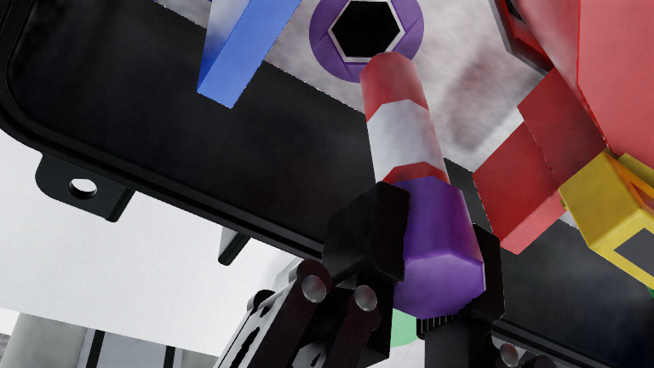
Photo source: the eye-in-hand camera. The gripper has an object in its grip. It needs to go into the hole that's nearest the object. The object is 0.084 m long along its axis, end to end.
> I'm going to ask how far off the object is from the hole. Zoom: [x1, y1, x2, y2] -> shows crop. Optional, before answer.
[240, 0, 480, 240]
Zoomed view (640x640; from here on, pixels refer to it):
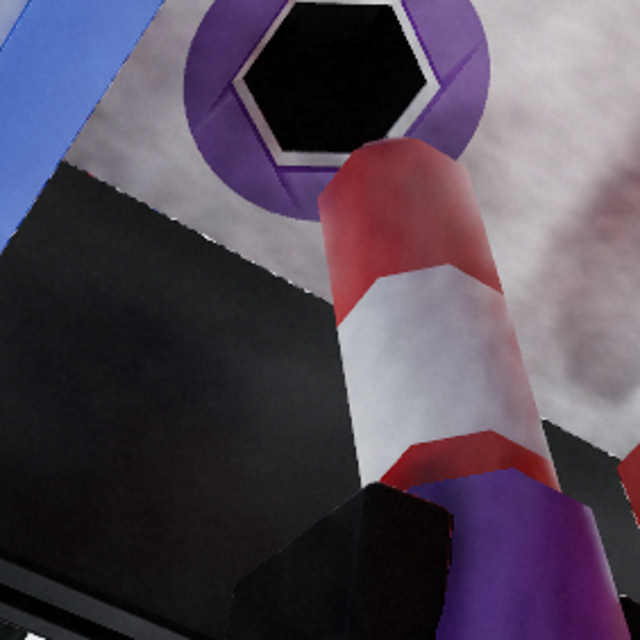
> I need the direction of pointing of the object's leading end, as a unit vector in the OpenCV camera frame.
[-0.04, -0.65, 0.76]
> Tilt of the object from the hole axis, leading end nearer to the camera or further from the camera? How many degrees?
1 deg nearer
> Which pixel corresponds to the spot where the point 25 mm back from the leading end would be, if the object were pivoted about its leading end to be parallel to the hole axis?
[421, 291]
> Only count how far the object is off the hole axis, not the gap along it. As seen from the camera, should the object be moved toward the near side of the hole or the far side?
near
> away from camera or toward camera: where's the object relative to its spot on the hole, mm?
away from camera, 7.6 mm
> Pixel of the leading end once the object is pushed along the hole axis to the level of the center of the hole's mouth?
[379, 140]
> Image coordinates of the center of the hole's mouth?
[336, 87]
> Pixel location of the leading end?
[386, 165]
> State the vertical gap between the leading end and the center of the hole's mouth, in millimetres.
5.7
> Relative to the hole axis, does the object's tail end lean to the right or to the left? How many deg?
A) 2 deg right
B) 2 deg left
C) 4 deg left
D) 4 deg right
B
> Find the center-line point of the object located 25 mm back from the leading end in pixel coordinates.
[415, 296]
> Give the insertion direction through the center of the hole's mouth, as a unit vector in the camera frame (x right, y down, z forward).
[-0.07, -0.63, 0.78]
